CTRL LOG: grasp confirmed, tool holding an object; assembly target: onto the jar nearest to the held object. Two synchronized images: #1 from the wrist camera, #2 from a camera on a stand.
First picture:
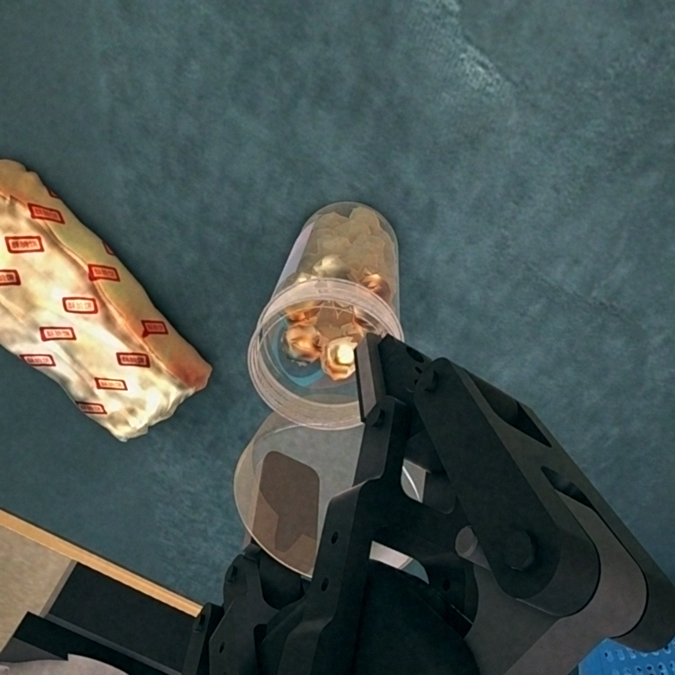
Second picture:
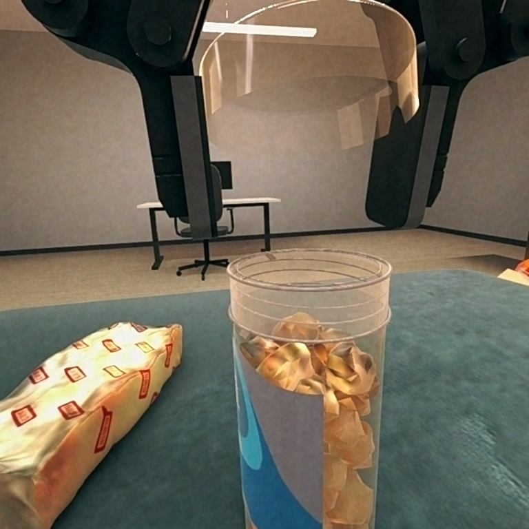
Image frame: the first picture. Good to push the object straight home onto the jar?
Not yet. Swing the object's rear end 9° right and 5° away from the camera, pivoting on its leading end. Shift the object 9.7 mm left and 9.7 mm toward the camera. Then push it straight on.
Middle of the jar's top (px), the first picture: [325, 368]
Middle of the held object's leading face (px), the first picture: [339, 475]
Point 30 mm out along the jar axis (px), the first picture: [314, 422]
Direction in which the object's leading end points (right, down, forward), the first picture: [0.23, -0.39, 0.89]
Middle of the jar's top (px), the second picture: [306, 263]
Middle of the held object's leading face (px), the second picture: [306, 129]
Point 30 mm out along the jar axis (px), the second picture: [306, 172]
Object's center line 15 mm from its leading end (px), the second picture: [303, 71]
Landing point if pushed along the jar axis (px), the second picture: [307, 274]
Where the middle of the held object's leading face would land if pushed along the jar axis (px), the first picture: [348, 395]
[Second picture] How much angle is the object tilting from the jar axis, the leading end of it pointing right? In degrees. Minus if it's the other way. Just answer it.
3
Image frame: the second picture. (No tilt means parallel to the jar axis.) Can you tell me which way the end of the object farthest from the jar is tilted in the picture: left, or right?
Left
